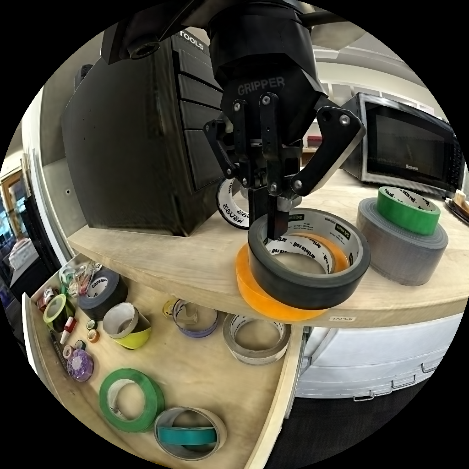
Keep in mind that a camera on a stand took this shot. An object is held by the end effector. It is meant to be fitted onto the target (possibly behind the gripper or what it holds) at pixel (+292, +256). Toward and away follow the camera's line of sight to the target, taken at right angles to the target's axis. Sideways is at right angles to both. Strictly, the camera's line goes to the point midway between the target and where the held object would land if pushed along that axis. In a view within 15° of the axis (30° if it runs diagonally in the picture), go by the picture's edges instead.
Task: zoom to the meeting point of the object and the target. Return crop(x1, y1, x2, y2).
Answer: crop(160, 150, 450, 440)
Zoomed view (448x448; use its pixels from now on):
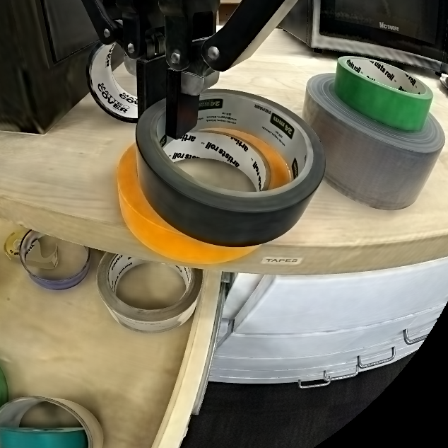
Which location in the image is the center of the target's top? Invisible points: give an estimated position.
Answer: [204, 164]
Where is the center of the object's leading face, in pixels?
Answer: [226, 169]
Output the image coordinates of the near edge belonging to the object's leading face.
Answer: [217, 247]
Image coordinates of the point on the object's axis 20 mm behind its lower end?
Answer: [232, 138]
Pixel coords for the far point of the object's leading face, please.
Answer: [228, 121]
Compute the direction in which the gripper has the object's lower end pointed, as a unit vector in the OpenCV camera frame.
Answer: [0.09, 0.83, 0.56]
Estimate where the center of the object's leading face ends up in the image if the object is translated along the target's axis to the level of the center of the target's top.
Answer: [224, 182]
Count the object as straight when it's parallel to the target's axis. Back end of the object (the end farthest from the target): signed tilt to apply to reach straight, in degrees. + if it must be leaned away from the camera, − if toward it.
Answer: 3°
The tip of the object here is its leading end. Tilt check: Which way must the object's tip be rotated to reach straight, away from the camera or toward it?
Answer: The tip must be rotated 3° toward the camera.
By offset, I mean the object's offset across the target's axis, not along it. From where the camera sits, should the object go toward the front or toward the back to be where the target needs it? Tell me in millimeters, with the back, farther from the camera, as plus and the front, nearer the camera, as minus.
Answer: +14.2 mm
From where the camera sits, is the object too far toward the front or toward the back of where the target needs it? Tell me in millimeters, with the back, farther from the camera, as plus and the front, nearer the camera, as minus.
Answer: -14.2 mm
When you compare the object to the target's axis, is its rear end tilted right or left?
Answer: right
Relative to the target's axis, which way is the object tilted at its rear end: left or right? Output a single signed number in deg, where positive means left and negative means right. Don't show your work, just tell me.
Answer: -4
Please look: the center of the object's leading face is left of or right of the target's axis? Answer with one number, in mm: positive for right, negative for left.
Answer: +12.5
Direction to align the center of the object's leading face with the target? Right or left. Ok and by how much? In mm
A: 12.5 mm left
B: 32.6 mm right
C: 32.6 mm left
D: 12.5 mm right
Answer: A
